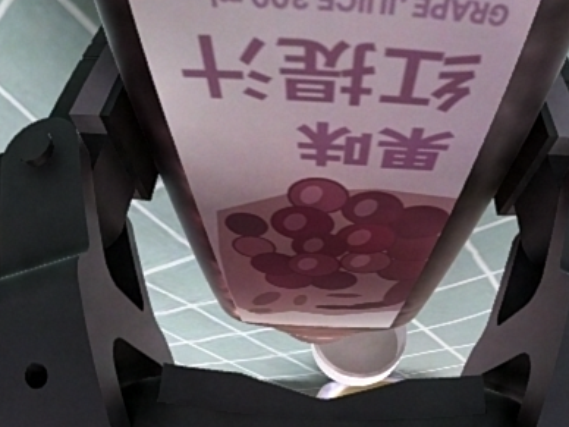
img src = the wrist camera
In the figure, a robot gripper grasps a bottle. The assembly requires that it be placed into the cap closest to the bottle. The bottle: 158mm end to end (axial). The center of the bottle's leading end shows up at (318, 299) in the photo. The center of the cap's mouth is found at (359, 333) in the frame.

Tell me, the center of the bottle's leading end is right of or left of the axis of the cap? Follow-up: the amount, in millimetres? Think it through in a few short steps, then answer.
Leading end at (318, 299), cap at (359, 333)
Gap along the axis ≈ 26.3 mm
Pushed straight in, it lands at (316, 325)
Its miss has a component of 44.4 px left
Scale that way ≈ 2.38 px/mm
Offset = 44.4 / 2.38 = 18.7 mm
=> left, 18.7 mm
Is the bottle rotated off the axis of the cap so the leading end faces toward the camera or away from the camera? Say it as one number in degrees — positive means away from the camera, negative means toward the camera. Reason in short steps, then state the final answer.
If it were straight, the bottle would be seen about 26° from end-on
It's seen about 20° from end-on
Its rear end leans 26 - 20 = 6° toward the camera, so its leading end points away from the camera
=> 6
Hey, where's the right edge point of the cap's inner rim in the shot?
(402, 339)
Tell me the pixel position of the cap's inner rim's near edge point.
(352, 373)
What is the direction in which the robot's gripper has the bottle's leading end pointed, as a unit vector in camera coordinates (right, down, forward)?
[-0.03, 0.63, 0.78]
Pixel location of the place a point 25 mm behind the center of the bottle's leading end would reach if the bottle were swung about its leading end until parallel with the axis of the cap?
(321, 266)
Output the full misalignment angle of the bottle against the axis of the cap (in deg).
6 deg
